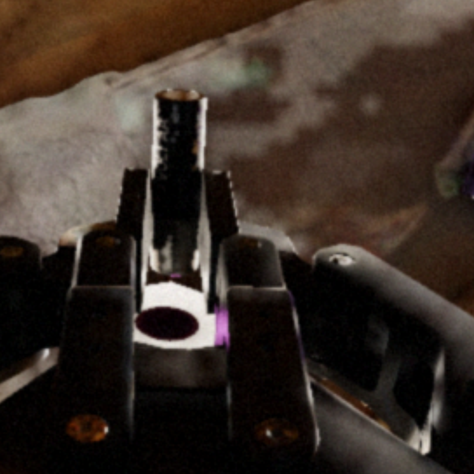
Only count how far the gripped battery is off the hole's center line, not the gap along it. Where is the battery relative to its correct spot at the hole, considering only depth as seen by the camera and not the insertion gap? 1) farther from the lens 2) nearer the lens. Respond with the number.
1
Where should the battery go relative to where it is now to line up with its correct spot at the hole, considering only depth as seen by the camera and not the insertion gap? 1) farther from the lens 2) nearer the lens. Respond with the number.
2
